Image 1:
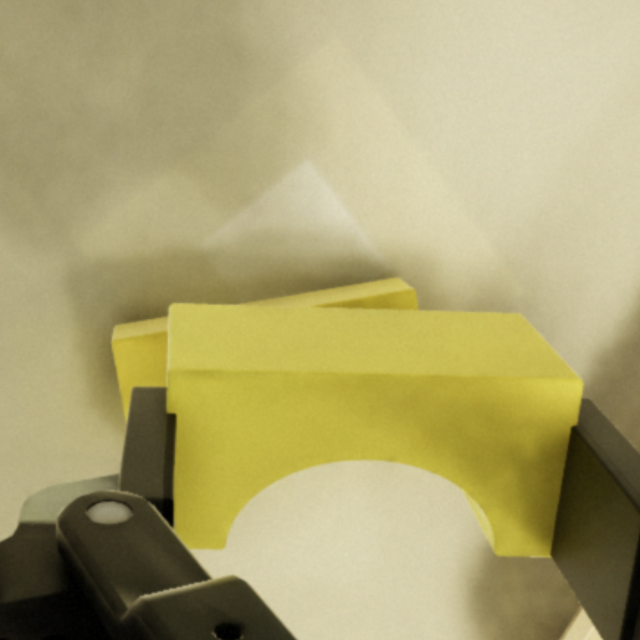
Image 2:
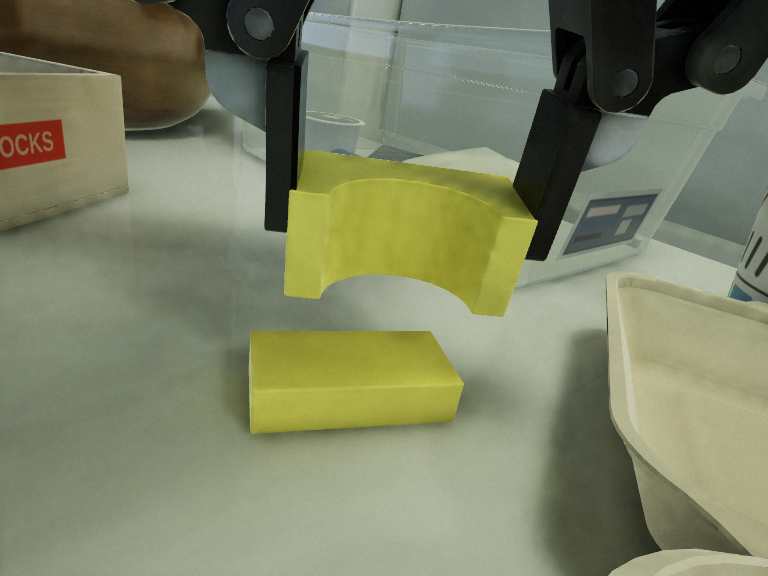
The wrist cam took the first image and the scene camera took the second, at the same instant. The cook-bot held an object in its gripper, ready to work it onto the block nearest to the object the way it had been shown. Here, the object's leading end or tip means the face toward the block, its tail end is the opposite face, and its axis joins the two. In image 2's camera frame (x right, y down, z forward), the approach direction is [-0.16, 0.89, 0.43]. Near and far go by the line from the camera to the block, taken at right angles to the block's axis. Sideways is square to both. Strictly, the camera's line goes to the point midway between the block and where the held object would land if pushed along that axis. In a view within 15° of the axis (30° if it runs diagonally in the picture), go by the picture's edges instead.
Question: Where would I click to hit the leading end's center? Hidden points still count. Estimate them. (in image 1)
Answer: (339, 387)

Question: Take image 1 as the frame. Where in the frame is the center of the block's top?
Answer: (275, 387)

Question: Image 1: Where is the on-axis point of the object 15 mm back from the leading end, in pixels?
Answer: (353, 424)

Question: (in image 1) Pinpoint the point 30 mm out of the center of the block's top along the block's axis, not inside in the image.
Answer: (295, 435)

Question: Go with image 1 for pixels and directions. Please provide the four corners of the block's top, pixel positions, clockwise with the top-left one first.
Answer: (109, 340), (417, 287), (436, 433), (136, 485)

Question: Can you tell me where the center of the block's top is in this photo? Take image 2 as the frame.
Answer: (355, 356)

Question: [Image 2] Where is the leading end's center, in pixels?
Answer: (393, 277)

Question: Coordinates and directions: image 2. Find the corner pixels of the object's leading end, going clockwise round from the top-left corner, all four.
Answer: (295, 242), (482, 262), (504, 318), (283, 296)

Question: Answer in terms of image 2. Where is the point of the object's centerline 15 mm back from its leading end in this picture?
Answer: (402, 231)

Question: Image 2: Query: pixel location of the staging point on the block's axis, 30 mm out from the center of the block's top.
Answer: (370, 263)

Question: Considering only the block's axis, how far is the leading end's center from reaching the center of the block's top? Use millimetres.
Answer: 23.7 mm

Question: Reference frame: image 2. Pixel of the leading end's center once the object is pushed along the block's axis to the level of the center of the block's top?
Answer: (380, 346)

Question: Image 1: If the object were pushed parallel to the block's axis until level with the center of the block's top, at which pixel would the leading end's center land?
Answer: (318, 354)

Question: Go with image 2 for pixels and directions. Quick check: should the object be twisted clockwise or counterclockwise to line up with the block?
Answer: counterclockwise

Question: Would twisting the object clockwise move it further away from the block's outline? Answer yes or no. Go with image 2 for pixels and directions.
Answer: Yes

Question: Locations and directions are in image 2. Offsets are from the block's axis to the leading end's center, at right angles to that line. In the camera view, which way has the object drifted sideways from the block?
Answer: To the right

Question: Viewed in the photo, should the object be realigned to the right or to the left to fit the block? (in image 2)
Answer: Left

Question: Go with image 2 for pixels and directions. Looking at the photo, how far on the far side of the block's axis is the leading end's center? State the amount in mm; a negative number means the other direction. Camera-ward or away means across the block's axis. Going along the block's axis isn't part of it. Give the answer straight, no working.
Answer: 7.7

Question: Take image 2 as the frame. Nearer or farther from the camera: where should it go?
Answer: nearer

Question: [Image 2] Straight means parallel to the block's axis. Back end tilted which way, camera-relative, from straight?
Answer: Toward the camera.
